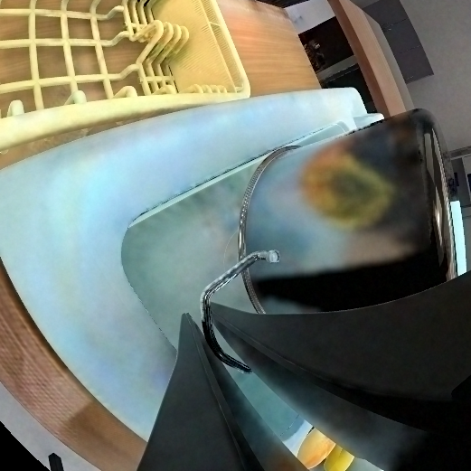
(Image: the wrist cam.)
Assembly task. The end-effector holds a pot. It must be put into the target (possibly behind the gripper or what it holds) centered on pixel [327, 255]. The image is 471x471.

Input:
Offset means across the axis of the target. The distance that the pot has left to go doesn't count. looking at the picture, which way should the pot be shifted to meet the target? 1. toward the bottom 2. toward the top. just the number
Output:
1

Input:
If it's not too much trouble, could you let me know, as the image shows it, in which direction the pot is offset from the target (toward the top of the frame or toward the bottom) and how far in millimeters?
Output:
Toward the top of the frame, 7 mm

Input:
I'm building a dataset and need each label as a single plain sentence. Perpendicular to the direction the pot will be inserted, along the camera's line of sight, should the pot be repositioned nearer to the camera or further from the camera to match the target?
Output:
It should be repositioned further from the camera.

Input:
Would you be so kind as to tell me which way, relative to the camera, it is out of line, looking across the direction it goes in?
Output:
Toward the camera
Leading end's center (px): x=315, y=242
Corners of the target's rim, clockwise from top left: x=98, y=229, x=346, y=118, x=392, y=255, x=282, y=452
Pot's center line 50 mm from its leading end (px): x=421, y=230
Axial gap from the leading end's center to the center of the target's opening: 2 mm
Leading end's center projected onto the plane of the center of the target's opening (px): x=312, y=243
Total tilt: 0.6 deg
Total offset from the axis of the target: 15 mm
